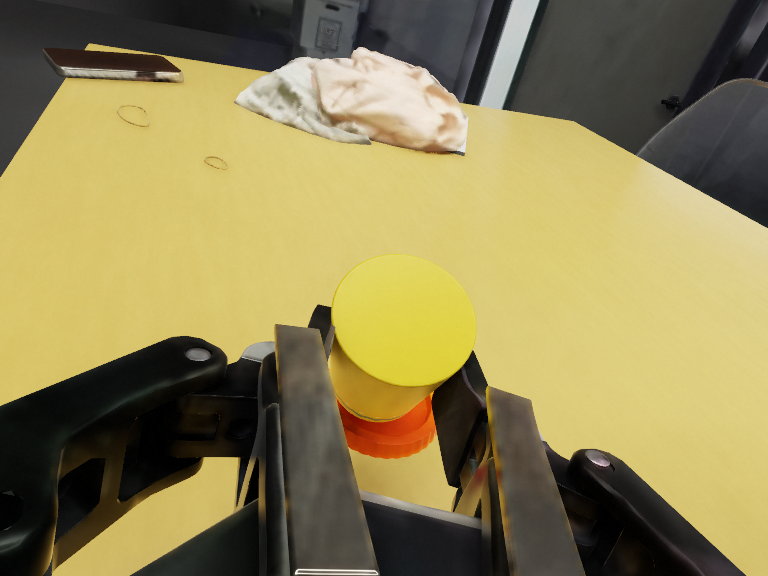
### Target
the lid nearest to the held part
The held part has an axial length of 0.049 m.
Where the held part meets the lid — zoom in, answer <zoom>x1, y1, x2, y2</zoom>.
<zoom>220, 226, 570, 576</zoom>
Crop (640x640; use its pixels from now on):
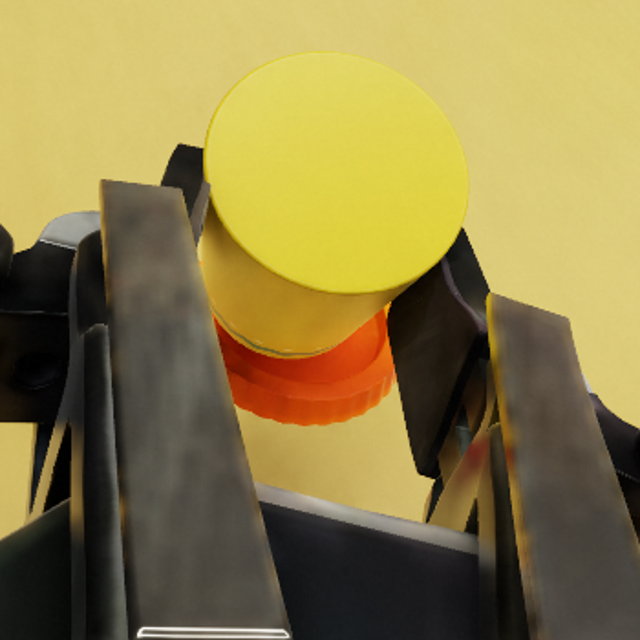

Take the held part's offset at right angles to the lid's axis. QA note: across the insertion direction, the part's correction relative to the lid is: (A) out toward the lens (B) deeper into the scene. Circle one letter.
B

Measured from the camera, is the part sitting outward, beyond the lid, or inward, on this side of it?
Inward

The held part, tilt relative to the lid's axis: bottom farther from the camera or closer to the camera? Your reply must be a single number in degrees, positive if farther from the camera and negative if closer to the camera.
24.8
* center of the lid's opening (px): x=298, y=306
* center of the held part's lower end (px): x=287, y=273
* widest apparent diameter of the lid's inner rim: 183 px
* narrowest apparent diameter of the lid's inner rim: 131 px
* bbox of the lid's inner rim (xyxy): [210, 243, 386, 380]
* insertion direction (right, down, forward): [-0.22, 0.81, 0.54]
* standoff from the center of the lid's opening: 14 mm
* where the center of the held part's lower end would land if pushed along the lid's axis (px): x=273, y=321
